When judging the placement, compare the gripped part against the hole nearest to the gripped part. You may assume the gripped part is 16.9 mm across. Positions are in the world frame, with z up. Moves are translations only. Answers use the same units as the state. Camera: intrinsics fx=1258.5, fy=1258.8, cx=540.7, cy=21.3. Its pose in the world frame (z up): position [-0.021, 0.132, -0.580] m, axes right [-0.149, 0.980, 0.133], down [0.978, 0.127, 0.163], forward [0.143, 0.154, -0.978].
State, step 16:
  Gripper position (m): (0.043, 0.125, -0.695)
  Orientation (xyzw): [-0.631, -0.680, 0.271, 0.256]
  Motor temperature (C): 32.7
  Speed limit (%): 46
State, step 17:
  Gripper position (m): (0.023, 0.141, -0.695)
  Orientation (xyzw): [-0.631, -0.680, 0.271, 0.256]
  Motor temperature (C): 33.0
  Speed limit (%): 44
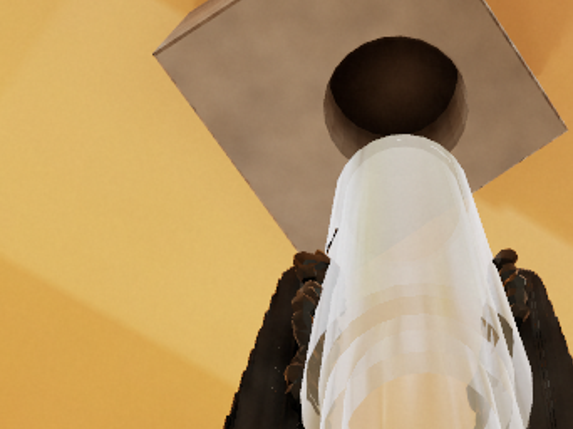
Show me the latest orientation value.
[-0.631, -0.680, 0.271, 0.256]

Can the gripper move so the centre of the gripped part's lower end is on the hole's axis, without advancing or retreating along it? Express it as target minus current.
(-0.006, -0.001, 0.000)

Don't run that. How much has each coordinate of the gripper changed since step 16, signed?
(-0.020, 0.016, 0.000)

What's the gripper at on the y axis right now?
0.141

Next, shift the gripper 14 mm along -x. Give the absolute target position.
(0.009, 0.141, -0.695)
